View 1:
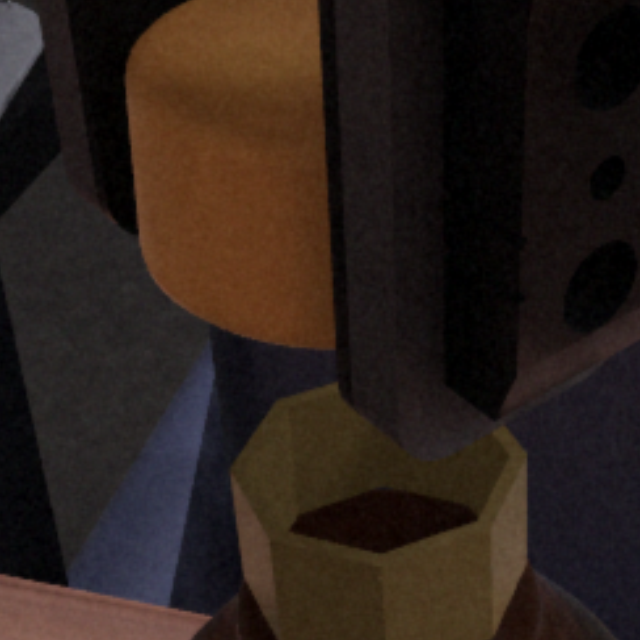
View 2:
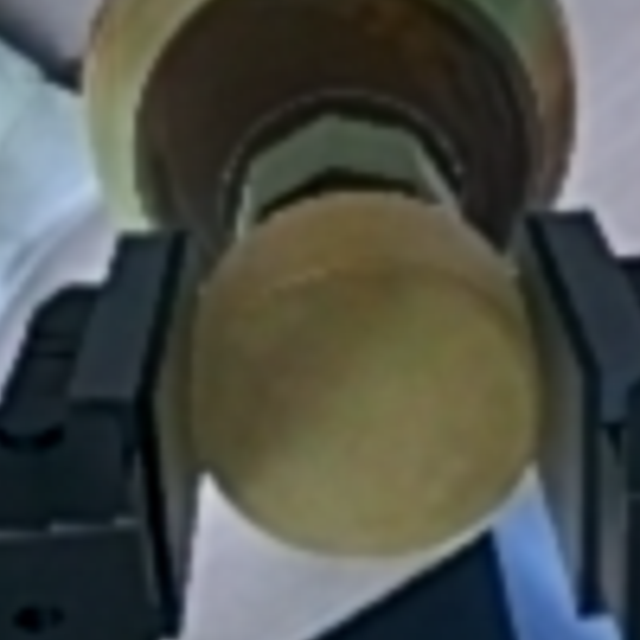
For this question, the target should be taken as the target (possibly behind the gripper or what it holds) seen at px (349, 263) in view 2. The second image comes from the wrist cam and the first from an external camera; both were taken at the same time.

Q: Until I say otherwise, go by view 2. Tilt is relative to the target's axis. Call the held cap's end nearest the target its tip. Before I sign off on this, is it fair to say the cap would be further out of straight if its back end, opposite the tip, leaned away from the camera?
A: Yes
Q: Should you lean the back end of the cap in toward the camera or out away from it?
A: toward
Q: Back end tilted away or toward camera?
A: away
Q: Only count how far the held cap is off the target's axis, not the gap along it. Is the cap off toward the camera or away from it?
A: toward
